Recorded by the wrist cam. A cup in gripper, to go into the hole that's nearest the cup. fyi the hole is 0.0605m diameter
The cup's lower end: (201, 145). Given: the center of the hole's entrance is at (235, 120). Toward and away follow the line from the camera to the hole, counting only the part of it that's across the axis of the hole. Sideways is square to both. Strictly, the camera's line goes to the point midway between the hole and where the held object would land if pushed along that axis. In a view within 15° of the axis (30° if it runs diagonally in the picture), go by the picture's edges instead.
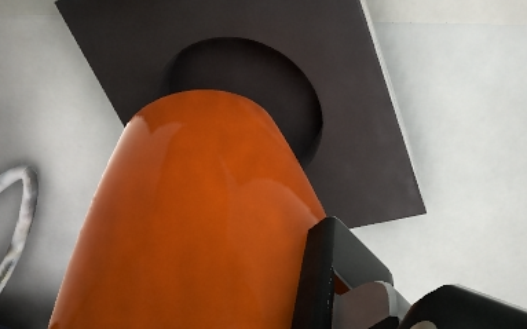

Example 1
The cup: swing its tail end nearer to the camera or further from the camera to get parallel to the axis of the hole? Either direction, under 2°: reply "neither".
nearer

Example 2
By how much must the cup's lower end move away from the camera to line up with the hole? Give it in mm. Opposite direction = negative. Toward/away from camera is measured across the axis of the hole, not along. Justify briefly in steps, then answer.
Leading end at (201, 145), hole at (235, 120)
Gap along the axis ≈ 11.0 mm
Pushed straight in, it lands at (211, 129)
Its miss has a component of 19.4 px further from the camera
Scale that way ≈ 2.42 px/mm
Offset = 19.4 / 2.42 = 8.0 mm
So: -8.0

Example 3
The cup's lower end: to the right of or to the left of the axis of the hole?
left

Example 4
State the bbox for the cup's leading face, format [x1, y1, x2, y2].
[120, 87, 278, 191]

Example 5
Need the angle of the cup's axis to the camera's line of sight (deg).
48°

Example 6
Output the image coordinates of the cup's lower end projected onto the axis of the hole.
(227, 136)

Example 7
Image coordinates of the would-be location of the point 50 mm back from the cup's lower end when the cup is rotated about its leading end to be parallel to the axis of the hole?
(139, 250)
